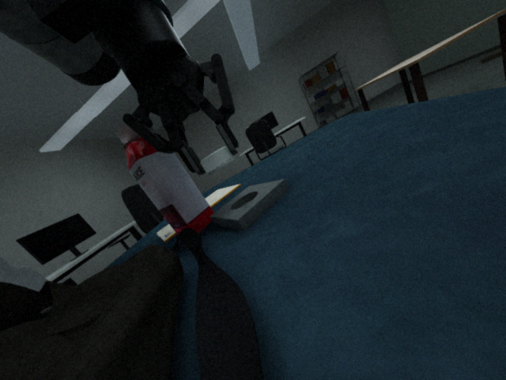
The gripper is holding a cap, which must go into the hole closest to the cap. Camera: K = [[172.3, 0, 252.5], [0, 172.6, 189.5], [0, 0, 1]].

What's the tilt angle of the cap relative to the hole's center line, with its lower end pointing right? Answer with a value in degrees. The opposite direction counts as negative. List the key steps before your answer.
Lower end at [222, 167]
10 mm back along its center line: [217, 160]
If it were straight, that would be at [217, 160]
The difference has a component of 0.1 px left
At about 0.8 px/mm, that's 0.1 / 0.8 = 0.1 mm
Its top leans asin(0.1 / 10) = 1° that way, so its lower end points right
Final answer: +1
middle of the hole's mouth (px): [244, 200]
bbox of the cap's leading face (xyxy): [208, 159, 235, 175]
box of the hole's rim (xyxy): [230, 191, 257, 209]
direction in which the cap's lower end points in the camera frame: [0.51, 0.83, 0.23]
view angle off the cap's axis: 89°
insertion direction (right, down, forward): [0.50, 0.83, 0.24]
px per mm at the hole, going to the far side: 0.2
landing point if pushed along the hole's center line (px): [243, 202]
